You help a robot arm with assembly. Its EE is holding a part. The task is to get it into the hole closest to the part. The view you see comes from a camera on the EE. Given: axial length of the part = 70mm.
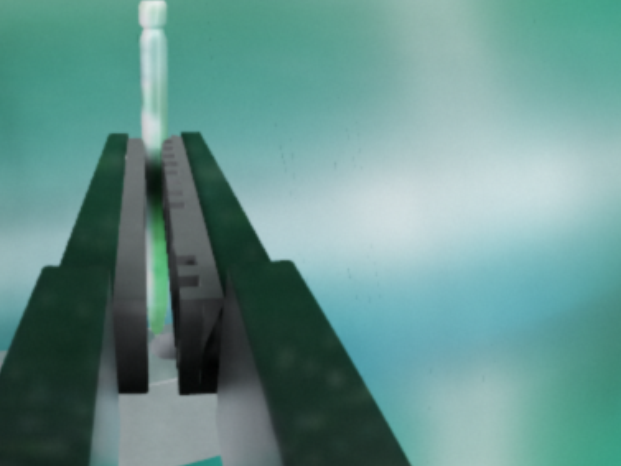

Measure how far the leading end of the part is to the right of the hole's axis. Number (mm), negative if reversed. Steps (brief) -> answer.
Leading end at x=157, y=338, hole at x=171, y=345
Gap along the axis ≈ 0.9 mm
Pushed straight in, it lands at x=157, y=341
Its miss has a component of 14.0 px to the left
Scale that way ≈ 4.61 px/mm
Offset = 14.0 / 4.61 = 3.0 mm
Answer: -3.0
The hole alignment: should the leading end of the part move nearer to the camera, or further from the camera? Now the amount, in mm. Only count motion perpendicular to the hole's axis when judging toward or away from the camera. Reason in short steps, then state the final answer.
Leading end at x=157, y=338, hole at x=171, y=345
Gap along the axis ≈ 0.9 mm
Pushed straight in, it lands at x=157, y=341
Its miss has a component of 4.6 px further from the camera
Scale that way ≈ 2.79 px/mm
Offset = 4.6 / 2.79 = 1.6 mm
Answer: 1.6 mm nearer
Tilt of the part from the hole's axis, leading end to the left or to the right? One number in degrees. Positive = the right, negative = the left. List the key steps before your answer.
Leading end at x=157, y=338
50 mm back along its center line: x=154, y=111
If it were straight, that would be at x=149, y=111
The difference has a component of 5.3 px to the right
At about 5.56 px/mm, that's 5.3 / 5.56 = 1.0 mm
Its tail end leans asin(1.0 / 50) = 1° that way, so its leading end points to the left
Answer: -1
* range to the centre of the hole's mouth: 11.3 cm
